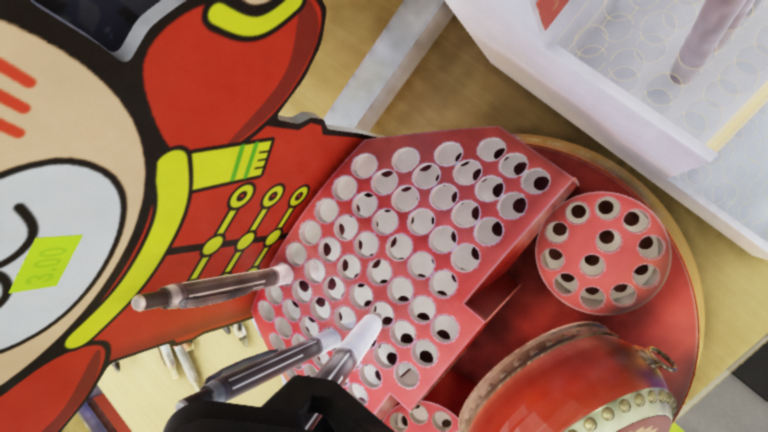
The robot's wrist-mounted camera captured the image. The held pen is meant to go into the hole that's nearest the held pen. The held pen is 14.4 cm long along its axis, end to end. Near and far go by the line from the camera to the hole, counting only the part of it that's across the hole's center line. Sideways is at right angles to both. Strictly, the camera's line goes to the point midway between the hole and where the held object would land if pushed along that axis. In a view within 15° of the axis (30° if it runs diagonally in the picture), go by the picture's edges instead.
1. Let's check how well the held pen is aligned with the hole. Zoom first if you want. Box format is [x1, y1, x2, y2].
[320, 270, 420, 370]
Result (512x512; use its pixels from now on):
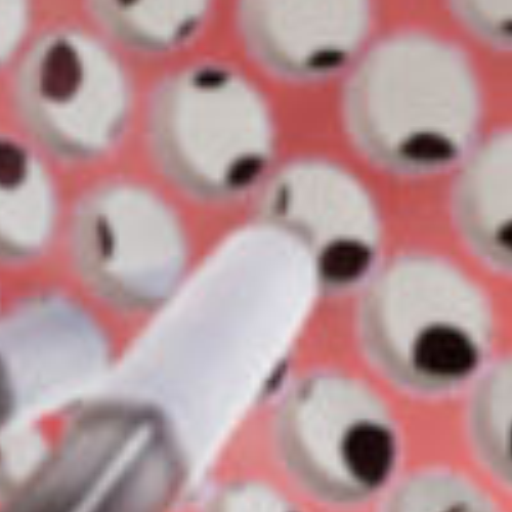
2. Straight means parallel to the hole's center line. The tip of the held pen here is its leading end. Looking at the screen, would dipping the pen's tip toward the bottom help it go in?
Yes
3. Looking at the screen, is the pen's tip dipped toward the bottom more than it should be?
No
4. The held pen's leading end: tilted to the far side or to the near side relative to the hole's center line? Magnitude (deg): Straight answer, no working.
Far side, 7°
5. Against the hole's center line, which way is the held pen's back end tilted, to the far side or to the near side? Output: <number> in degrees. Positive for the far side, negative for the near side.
-7
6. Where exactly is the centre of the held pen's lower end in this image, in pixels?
(297, 234)
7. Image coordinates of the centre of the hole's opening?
(315, 226)
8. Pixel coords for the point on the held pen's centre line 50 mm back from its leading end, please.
(153, 424)
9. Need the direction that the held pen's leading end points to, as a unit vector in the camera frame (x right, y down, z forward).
[0.22, -0.10, 0.97]
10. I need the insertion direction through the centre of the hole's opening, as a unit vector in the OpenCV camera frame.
[0.39, -0.04, 0.92]
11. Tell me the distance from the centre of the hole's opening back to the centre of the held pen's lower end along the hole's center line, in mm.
4.4 mm
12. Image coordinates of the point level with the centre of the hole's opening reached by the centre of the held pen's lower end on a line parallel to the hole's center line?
(315, 224)
